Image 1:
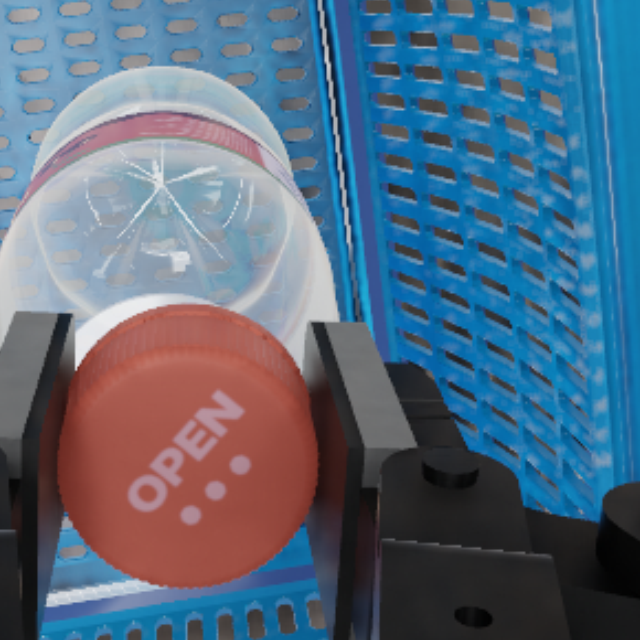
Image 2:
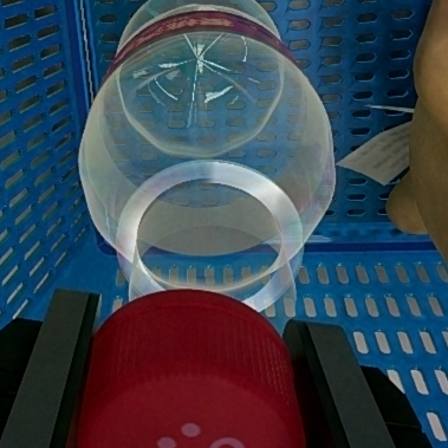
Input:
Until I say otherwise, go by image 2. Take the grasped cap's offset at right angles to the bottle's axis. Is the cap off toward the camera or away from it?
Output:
away

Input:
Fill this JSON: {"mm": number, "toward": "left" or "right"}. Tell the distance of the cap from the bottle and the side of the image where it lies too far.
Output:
{"mm": 3.6, "toward": "left"}
